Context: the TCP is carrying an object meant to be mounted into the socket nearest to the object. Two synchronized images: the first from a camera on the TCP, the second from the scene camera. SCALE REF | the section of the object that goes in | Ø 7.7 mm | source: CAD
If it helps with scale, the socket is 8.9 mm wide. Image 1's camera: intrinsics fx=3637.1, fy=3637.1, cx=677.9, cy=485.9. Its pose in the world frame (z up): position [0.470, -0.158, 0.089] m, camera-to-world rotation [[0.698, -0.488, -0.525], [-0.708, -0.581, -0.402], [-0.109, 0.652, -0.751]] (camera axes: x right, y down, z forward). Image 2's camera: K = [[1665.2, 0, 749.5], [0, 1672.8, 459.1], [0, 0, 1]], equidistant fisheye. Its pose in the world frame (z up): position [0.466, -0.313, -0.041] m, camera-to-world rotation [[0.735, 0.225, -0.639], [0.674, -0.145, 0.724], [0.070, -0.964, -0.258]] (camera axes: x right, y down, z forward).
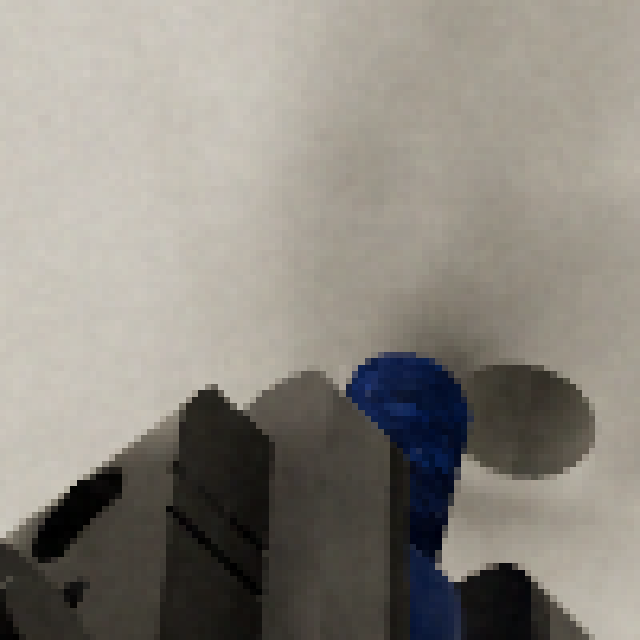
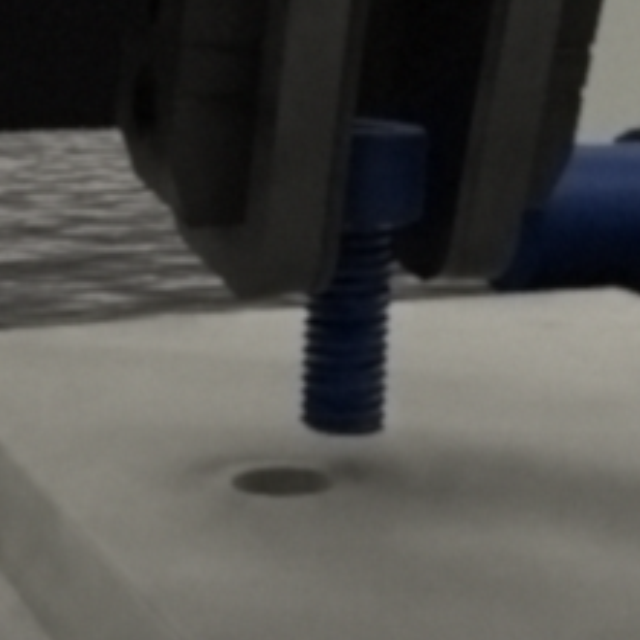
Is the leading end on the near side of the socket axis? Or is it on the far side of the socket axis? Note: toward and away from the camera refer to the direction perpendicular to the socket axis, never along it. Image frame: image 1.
near side
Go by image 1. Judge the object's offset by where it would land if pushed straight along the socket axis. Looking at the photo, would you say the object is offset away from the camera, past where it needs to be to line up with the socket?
No
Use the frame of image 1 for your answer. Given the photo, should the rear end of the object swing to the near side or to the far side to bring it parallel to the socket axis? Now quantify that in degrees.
2° to the far side
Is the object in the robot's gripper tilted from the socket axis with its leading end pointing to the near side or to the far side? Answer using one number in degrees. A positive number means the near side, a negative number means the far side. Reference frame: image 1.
-2
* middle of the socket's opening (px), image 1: x=521, y=423
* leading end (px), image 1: x=408, y=403
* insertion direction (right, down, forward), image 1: [0.11, -0.65, 0.75]
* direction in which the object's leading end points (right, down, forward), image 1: [0.10, -0.63, 0.77]
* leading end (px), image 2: x=342, y=425
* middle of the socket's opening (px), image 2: x=283, y=479
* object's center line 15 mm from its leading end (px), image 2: x=349, y=258
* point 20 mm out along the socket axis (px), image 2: x=285, y=248
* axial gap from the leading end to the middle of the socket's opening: 3.4 mm
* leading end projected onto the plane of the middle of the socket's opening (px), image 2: x=341, y=463
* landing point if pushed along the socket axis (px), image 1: x=417, y=367
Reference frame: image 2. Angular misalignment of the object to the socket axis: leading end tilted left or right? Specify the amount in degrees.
1° left
